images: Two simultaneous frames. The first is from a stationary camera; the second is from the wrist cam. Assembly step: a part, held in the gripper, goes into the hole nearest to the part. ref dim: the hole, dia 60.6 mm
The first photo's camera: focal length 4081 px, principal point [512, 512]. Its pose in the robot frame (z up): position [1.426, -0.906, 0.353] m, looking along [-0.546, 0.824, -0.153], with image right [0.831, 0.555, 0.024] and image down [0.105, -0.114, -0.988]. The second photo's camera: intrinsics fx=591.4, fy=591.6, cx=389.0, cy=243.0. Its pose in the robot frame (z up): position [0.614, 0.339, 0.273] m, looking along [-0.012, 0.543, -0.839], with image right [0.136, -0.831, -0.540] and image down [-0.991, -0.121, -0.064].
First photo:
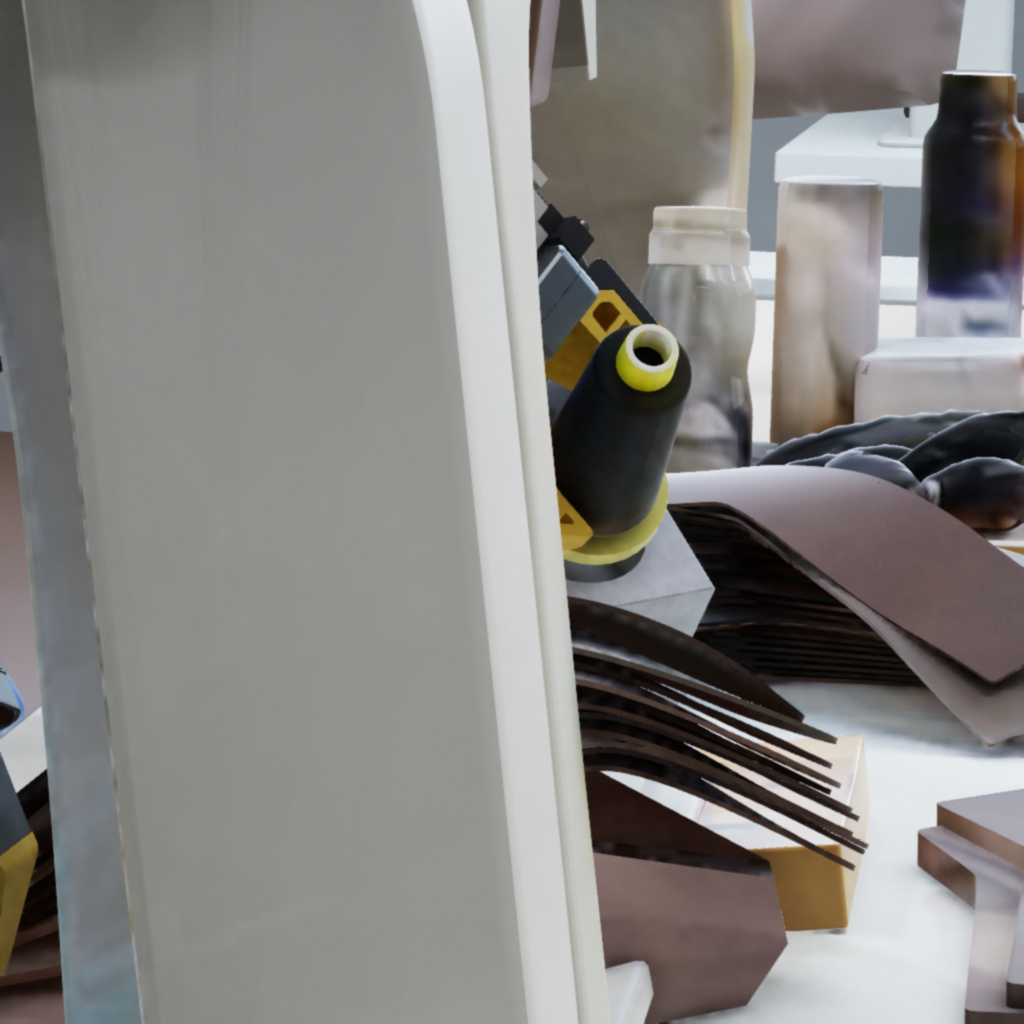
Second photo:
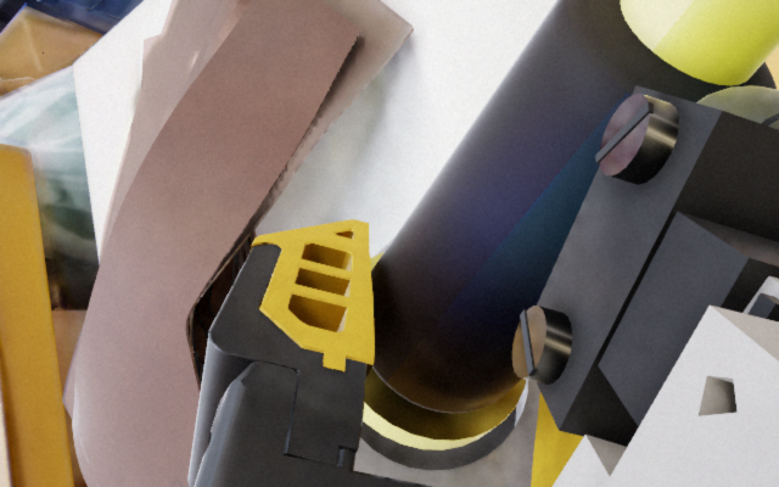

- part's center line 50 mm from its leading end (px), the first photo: [612, 439]
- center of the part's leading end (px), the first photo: [589, 494]
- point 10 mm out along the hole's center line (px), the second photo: [432, 359]
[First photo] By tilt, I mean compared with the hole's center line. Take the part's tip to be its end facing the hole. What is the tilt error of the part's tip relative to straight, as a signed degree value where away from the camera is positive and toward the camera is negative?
+20°
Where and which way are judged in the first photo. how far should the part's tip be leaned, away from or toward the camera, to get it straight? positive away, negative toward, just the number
-20°
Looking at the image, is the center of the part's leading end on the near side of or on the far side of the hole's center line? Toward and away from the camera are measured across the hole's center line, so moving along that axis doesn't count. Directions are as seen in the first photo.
far side
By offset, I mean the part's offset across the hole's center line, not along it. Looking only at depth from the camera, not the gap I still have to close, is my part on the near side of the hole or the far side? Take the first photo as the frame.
It's on the far side.
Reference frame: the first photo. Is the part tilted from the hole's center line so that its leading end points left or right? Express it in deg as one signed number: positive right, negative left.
0
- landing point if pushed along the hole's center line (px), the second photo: [424, 366]
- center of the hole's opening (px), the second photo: [431, 370]
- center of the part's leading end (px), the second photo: [424, 347]
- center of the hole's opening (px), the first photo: [572, 524]
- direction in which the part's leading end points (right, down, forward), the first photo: [-0.16, 0.41, 0.90]
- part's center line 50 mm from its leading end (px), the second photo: [496, 260]
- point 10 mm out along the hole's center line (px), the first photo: [579, 507]
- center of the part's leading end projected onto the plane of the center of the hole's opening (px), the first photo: [577, 522]
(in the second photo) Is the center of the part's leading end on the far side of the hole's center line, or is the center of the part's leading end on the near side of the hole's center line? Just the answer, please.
far side
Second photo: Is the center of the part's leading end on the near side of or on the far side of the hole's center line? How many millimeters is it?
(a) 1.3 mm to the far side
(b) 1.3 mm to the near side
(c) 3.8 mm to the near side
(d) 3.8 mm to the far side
a
